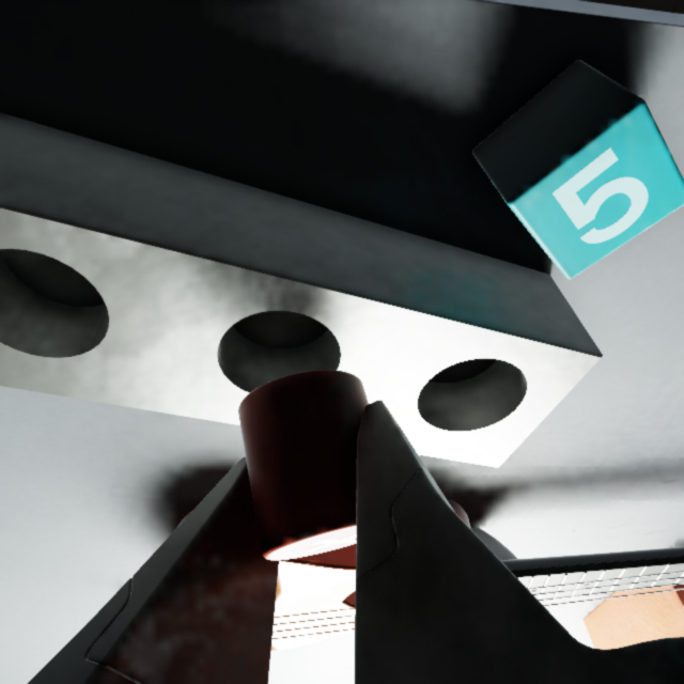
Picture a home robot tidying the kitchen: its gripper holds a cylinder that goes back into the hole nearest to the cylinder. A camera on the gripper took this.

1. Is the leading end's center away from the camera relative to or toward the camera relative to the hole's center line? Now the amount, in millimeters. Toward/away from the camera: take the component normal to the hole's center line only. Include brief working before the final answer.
Leading end at [301, 397], hole at [279, 358]
Gap along the axis ≈ 11.2 mm
Pushed straight in, it lands at [301, 363]
Its miss has a component of 5.0 px away from the camera
Scale that way ≈ 2.94 px/mm
Offset = 5.0 / 2.94 = 1.7 mm
So: 1.7 mm away

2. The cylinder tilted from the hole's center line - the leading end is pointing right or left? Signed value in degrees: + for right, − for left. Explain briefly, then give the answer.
Leading end at [301, 397]
30 mm back along its center line: [331, 531]
If it were straight, that would be at [302, 518]
The difference has a component of 31.6 px right
At about 5.15 px/mm, that's 31.6 / 5.15 = 6.1 mm
Its tail end leans asin(6.1 / 30) = 12° that way, so its leading end points left
So: -12

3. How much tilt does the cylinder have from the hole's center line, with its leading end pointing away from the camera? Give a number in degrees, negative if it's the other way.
-19
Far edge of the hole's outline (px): [279, 399]
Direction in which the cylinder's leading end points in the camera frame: [-0.24, -0.85, 0.46]
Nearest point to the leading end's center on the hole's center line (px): [278, 392]
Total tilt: 22°
